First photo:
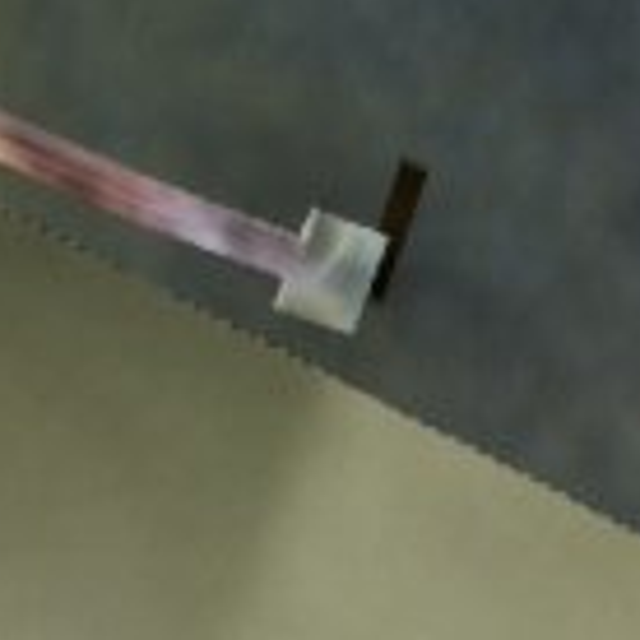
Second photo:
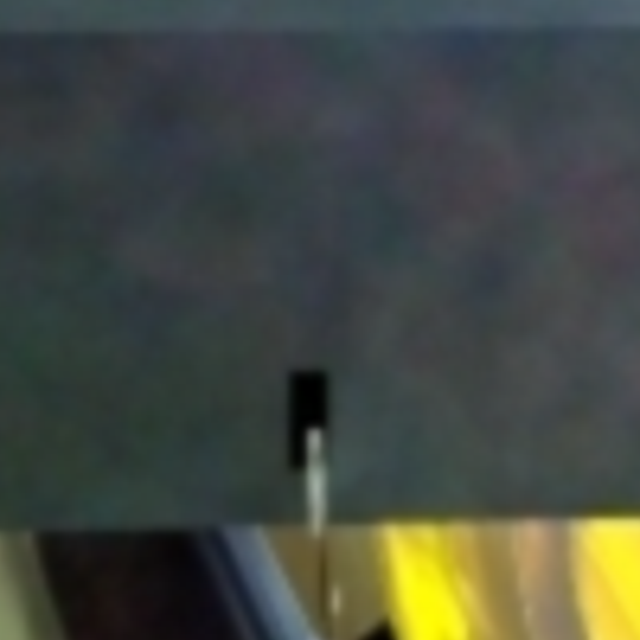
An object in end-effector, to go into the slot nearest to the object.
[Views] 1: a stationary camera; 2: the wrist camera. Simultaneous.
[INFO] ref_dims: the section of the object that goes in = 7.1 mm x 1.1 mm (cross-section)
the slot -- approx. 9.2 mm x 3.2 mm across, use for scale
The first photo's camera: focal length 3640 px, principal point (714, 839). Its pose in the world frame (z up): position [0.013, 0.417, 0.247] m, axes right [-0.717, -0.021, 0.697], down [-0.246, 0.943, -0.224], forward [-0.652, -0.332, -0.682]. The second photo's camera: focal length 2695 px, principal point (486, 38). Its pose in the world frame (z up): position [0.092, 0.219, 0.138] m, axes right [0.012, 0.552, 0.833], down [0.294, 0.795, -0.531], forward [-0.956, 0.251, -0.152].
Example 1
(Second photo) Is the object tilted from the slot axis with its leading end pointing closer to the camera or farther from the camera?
farther

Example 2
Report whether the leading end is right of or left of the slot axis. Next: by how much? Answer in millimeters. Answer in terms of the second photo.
0 mm

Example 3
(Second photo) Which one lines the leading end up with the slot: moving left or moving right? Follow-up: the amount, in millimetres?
0 mm

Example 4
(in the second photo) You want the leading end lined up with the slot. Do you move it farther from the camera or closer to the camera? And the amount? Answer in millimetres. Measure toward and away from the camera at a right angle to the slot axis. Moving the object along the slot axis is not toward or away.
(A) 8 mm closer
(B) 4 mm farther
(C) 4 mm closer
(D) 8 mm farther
C

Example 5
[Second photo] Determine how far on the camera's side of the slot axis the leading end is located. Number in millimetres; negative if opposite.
-4
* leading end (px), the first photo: (367, 284)
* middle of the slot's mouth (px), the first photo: (392, 232)
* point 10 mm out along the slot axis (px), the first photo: (275, 193)
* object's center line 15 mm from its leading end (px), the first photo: (192, 216)
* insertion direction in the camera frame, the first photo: [0.72, 0.14, 0.68]
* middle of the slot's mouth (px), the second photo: (309, 420)
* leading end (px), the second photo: (315, 464)
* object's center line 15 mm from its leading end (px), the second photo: (318, 550)
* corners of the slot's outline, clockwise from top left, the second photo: (290, 374), (327, 373), (327, 466), (291, 466)
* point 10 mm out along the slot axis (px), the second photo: (311, 481)
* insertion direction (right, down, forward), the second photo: [-0.07, -0.38, 0.92]
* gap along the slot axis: 1 mm
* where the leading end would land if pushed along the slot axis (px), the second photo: (315, 458)
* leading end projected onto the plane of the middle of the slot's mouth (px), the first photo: (377, 288)
